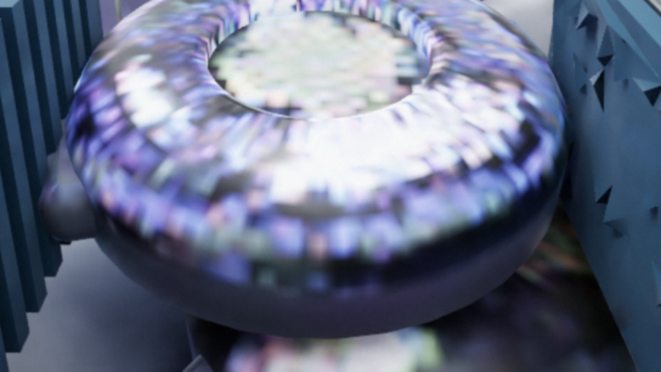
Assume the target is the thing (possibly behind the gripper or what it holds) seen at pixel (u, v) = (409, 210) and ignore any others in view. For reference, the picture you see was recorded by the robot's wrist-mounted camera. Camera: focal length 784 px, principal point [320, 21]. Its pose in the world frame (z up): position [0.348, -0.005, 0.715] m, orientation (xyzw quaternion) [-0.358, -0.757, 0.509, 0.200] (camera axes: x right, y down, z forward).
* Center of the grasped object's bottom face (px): [317, 148]
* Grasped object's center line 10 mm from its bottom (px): [318, 63]
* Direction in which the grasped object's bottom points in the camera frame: [-0.01, 0.86, 0.52]
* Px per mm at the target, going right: 10.4
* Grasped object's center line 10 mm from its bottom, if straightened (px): [310, 56]
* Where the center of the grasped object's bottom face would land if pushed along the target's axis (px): [321, 199]

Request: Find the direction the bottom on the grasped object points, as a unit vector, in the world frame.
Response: [-0.05, -0.14, -0.99]

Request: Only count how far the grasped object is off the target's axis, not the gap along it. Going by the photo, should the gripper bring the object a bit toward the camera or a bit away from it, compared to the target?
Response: A bit toward the camera, 2 mm.

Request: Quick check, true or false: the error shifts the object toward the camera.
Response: False

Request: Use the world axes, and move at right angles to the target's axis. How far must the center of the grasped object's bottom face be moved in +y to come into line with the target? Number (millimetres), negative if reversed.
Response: 8

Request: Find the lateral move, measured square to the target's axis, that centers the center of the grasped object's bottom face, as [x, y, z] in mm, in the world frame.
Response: [-3.8, 8.0, 0.0]

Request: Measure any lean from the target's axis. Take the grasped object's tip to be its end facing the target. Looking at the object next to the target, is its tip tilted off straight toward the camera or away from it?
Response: Its tip is tilted off away from the camera.

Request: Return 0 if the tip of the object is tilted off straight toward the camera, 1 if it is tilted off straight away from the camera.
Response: 1

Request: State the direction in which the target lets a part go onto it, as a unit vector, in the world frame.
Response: [0.00, 0.00, -1.00]

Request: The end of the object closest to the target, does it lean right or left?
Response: It leans left.

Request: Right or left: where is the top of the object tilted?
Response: right
